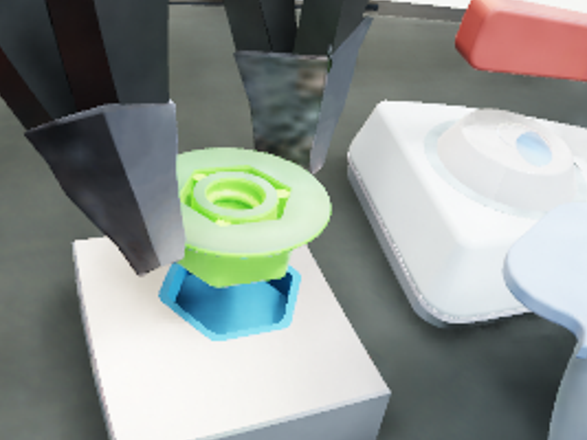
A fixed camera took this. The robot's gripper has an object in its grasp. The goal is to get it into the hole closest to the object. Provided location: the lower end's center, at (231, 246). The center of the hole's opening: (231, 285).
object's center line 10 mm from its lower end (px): (234, 202)
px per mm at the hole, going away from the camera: 3.4
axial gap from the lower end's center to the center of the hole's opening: 12.8 mm
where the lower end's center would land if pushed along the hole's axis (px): (227, 293)
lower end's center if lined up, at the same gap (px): (235, 238)

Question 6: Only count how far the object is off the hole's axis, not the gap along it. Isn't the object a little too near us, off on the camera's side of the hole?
Yes

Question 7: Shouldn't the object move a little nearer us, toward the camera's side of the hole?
No

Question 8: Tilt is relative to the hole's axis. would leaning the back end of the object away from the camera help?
no

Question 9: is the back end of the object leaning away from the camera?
yes

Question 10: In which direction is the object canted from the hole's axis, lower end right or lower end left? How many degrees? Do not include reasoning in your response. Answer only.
right, 1 deg
